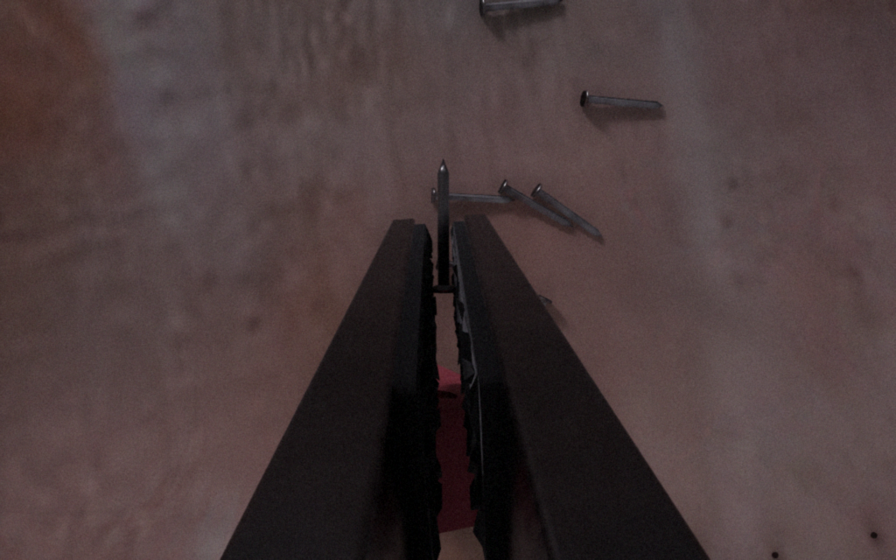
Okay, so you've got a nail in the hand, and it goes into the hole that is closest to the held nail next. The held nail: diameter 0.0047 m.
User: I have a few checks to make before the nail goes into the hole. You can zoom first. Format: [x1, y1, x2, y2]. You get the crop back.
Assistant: [230, 90, 570, 430]
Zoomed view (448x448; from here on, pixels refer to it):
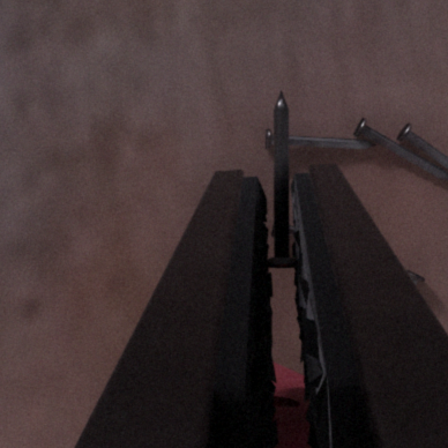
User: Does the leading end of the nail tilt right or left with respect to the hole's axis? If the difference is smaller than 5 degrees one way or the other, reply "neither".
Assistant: right
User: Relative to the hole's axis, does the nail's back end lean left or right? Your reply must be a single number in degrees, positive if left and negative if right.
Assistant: 7.8
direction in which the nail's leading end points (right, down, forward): [0.00, 1.00, 0.09]
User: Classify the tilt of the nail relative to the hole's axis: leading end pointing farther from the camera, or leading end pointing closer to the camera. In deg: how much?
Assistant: 5.3 degrees farther
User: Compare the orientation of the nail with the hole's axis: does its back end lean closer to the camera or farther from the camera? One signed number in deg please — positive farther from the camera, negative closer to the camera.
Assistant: -5.3
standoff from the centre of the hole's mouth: 19.5 mm
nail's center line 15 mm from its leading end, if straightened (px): (296, 159)
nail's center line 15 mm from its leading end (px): (281, 157)
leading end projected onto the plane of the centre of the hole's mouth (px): (262, 404)
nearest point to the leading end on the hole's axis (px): (299, 268)
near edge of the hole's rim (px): (280, 406)
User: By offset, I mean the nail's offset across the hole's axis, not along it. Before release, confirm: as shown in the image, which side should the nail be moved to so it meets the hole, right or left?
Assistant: Right
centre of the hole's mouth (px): (281, 401)
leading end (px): (281, 266)
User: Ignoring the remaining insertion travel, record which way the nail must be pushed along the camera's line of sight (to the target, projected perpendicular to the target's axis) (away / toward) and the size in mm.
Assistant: Away, 3.1 mm
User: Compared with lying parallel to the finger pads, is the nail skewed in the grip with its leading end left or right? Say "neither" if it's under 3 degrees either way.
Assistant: left
